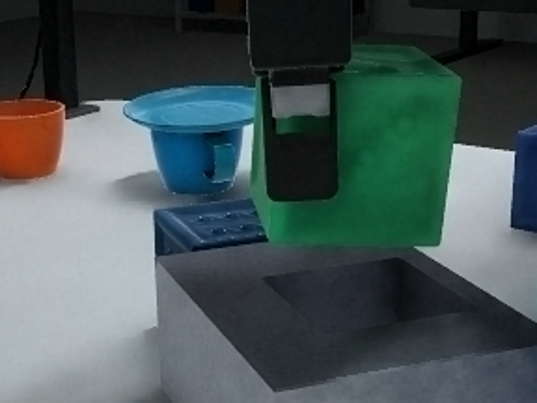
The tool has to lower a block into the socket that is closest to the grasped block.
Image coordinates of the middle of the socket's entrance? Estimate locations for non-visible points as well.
[364, 292]
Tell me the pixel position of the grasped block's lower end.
[339, 219]
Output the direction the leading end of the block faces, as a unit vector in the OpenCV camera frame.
[-0.05, 0.94, 0.35]
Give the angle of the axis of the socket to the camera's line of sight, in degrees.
69°
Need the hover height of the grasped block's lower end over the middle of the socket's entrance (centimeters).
2.60 cm
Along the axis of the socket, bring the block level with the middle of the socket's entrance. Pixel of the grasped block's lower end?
[338, 293]
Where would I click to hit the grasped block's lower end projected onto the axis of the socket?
[366, 218]
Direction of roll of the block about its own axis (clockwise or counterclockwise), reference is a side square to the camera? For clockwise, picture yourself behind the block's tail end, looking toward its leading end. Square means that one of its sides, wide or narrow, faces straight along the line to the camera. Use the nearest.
counterclockwise
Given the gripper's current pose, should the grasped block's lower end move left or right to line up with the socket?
right
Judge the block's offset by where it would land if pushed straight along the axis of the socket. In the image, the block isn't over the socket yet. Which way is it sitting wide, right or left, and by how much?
Left, 8.8 mm
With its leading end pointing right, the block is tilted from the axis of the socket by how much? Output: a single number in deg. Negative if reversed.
-4
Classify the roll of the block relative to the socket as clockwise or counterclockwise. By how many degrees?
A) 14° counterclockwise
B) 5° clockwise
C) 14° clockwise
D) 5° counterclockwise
C
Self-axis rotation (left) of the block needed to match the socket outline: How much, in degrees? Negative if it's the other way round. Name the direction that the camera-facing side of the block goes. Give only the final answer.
-14
